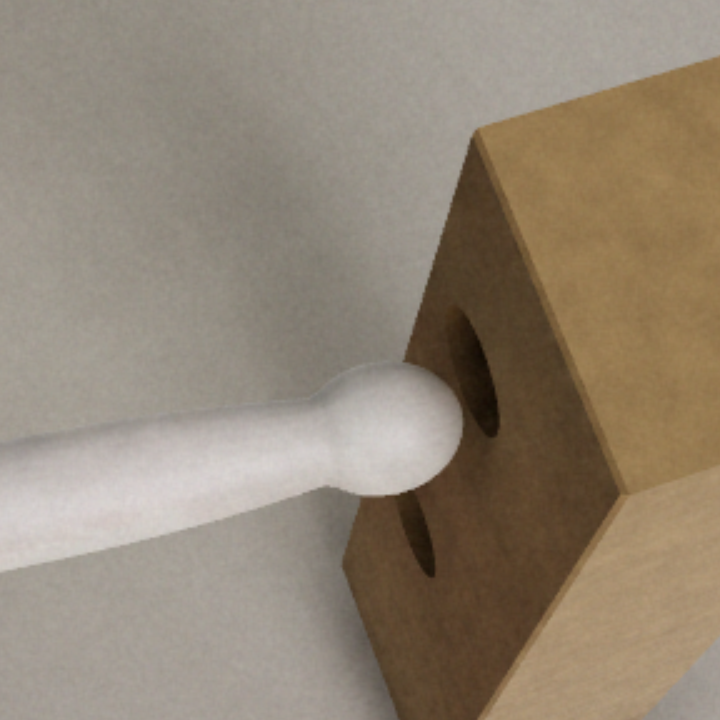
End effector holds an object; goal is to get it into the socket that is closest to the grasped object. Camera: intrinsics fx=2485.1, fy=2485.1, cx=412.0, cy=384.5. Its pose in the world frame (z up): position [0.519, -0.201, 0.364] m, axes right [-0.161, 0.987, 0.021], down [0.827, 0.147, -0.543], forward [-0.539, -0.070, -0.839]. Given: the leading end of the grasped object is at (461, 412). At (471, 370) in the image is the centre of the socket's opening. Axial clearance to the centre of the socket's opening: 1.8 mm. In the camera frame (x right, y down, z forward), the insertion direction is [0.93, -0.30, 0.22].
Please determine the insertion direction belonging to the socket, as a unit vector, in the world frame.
[-0.51, 0.86, 0.00]
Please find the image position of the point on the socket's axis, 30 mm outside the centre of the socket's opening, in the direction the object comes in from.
(220, 451)
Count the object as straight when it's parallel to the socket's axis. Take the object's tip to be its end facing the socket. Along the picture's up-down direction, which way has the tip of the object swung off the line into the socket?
Downward
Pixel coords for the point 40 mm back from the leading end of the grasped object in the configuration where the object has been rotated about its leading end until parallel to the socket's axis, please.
(126, 520)
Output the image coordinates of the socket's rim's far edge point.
(456, 376)
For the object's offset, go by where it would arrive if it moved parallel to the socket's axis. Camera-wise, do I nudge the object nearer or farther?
nearer
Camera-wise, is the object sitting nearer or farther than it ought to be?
farther
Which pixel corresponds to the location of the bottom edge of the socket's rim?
(493, 438)
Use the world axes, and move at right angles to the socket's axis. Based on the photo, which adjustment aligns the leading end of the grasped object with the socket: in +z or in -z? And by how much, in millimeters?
+z, 5 mm
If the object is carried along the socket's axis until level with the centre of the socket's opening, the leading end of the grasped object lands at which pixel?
(476, 407)
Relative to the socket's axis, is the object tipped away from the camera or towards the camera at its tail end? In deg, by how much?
Away, 3.6 deg
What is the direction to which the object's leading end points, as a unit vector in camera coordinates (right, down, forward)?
[0.97, -0.19, 0.15]
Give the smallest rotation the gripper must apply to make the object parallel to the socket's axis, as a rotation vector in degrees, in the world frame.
[0, 0, 7]
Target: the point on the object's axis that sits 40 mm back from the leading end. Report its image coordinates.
(115, 482)
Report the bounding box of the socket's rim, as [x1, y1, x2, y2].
[445, 303, 499, 437]
